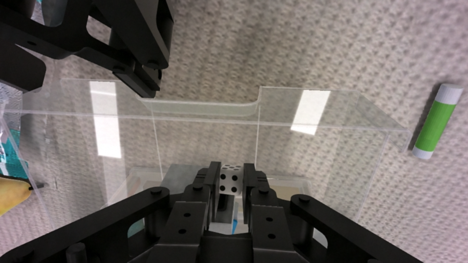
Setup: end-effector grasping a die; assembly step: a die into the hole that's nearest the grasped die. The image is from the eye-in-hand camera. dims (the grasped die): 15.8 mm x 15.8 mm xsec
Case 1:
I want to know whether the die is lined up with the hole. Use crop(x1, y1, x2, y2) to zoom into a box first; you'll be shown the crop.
crop(170, 130, 300, 260)
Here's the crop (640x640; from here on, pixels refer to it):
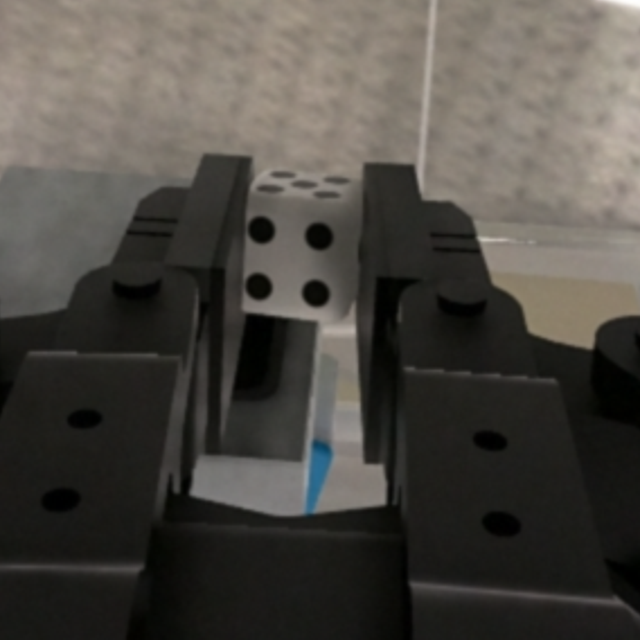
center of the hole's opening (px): (197, 327)
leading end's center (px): (298, 300)
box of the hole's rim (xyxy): [104, 271, 280, 391]
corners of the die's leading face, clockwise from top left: (256, 274), (364, 287), (345, 329), (226, 314)
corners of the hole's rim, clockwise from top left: (138, 271), (280, 282), (263, 391), (104, 378)
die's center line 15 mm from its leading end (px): (304, 190)
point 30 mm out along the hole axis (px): (192, 144)
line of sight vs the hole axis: 47°
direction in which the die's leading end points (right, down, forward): [-0.05, 0.99, 0.12]
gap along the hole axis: 6 mm
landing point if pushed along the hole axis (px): (297, 332)
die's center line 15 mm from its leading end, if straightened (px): (301, 209)
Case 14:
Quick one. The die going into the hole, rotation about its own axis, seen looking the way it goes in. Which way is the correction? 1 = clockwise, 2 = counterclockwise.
2
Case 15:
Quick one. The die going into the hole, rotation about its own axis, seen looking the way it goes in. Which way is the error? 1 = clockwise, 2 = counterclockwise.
1
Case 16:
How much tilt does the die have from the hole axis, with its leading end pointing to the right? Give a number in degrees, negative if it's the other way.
-2
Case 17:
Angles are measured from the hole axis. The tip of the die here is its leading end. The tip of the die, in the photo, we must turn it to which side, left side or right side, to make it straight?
right
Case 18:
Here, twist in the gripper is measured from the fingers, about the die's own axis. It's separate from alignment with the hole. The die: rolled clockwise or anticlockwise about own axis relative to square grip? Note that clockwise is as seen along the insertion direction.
clockwise
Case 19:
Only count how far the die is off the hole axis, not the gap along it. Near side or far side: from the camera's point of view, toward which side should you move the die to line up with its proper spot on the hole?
Far side
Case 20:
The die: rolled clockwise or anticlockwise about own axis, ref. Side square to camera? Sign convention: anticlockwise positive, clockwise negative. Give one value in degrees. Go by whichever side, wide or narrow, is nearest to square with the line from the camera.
-11
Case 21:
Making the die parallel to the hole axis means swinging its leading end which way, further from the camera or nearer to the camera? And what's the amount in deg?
further, 21°
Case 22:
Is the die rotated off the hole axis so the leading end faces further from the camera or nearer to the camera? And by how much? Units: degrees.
nearer, 21°
